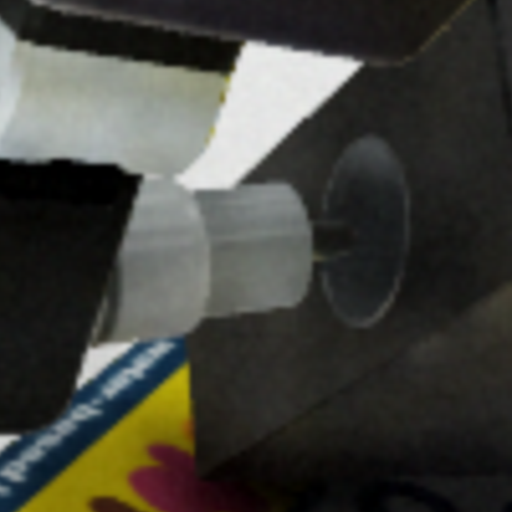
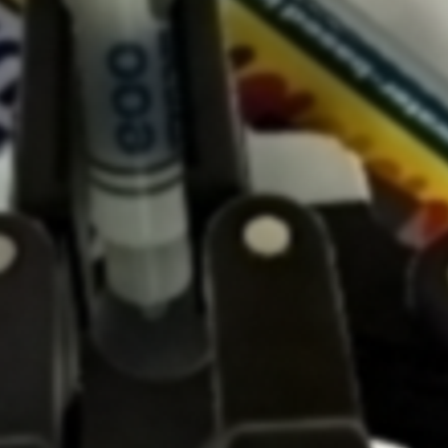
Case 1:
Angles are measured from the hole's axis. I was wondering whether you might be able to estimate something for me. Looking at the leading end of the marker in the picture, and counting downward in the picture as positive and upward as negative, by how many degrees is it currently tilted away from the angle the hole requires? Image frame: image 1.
-9°
